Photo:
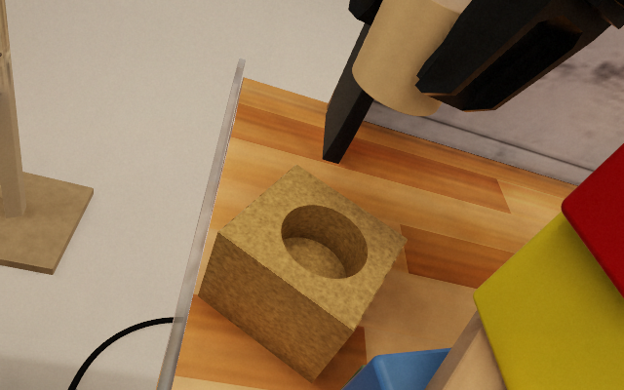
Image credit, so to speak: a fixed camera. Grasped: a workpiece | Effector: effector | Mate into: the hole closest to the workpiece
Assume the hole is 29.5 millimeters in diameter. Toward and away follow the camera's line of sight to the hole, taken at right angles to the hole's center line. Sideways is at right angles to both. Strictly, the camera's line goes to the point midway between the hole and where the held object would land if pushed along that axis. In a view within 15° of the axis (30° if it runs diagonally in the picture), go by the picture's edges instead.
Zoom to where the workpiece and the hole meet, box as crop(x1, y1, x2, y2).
crop(130, 0, 510, 380)
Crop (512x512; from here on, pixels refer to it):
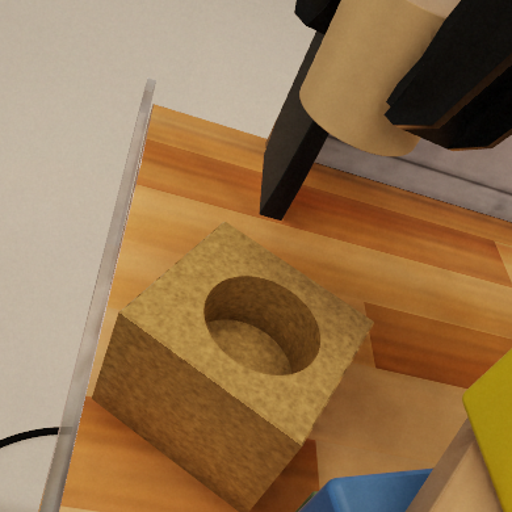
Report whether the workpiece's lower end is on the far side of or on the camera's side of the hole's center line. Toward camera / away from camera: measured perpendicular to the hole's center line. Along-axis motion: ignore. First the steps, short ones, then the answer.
Bottom at (357, 117), hole at (263, 322)
Gap along the axis ≈ 44.5 mm
Pushed straight in, it lands at (283, 254)
Its miss has a component of 69.2 px away from the camera
Scale that way ≈ 2.63 px/mm
Offset = 69.2 / 2.63 = 26.3 mm
Final answer: far side
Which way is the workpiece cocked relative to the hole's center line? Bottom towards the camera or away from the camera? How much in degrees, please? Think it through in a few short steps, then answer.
If it were straight, the workpiece would be seen about 65° from end-on
It's seen about 66° from end-on
Its rear end leans 66 - 65 = 1° away from the camera, so its bottom points towards the camera
Final answer: towards, 1°
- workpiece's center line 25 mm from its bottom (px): (416, 10)
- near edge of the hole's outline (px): (240, 364)
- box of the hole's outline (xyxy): [203, 276, 320, 375]
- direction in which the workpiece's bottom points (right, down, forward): [-0.34, 0.68, 0.65]
